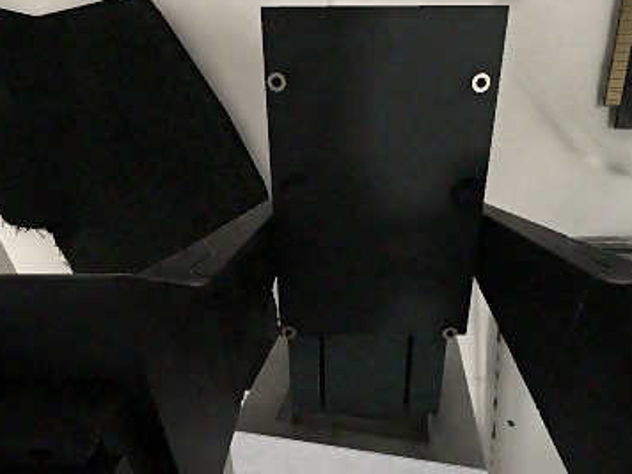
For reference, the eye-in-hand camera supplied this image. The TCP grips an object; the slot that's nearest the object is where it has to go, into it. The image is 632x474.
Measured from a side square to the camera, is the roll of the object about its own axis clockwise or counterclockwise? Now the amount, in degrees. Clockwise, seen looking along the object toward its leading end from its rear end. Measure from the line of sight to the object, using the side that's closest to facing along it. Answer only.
Counterclockwise, 7°
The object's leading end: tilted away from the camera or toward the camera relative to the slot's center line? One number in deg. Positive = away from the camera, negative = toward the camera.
+4
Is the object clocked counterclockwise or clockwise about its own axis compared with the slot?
Counterclockwise
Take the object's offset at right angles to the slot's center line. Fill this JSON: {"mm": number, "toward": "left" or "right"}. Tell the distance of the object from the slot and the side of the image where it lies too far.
{"mm": 3.5, "toward": "right"}
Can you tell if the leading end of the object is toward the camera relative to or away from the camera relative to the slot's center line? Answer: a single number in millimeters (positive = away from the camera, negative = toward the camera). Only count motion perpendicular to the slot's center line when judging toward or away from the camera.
+4.7
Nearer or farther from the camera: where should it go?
nearer
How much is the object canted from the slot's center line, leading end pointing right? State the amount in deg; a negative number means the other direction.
-2
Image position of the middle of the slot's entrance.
(354, 406)
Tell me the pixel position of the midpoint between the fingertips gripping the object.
(363, 214)
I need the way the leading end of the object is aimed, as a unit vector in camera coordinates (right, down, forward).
[0.01, 0.95, 0.30]
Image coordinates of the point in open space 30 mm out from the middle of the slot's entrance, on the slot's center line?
(352, 341)
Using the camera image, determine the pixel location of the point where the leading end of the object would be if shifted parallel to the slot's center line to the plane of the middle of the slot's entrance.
(363, 396)
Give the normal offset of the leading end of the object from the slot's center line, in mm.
5.9 mm
